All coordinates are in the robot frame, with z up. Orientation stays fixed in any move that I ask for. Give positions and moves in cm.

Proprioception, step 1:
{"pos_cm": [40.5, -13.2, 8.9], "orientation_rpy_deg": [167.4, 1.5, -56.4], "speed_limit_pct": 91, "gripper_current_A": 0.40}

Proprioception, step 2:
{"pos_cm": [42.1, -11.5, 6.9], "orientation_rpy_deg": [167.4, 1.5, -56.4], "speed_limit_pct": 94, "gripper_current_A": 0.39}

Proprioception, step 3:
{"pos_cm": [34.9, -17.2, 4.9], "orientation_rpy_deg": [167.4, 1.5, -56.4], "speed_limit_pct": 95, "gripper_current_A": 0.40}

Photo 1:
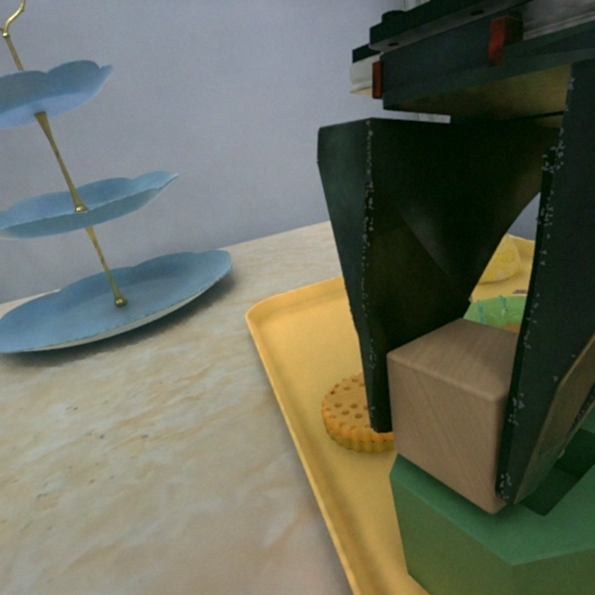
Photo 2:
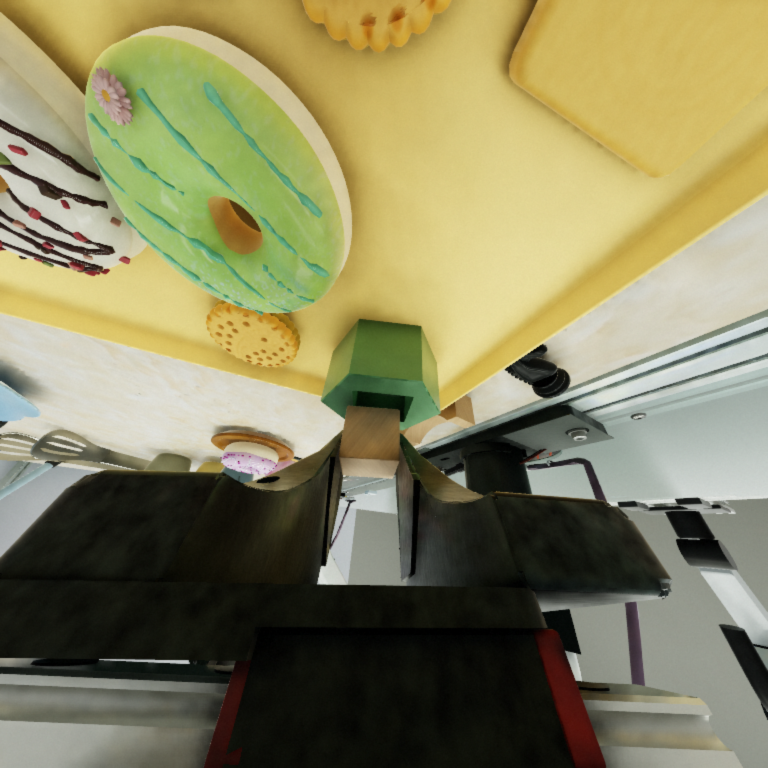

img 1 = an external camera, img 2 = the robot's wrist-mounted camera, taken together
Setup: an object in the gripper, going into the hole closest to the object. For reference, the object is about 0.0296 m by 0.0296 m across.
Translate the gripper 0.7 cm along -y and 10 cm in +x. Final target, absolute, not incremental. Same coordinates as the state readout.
[44.9, -17.9, 4.9]

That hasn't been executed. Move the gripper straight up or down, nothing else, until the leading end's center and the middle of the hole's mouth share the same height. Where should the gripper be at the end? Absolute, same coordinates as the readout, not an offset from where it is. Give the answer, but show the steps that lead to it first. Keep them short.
Now at [34.9, -17.2, 4.9]
Move by [0.0, 0.0, -0.3]
x: 34.9 + 0.0 = 34.9
y: -17.2 + 0.0 = -17.2
z: 4.9 - 0.3 = 4.6
Answer: [34.9, -17.2, 4.6]

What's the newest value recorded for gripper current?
0.40 A
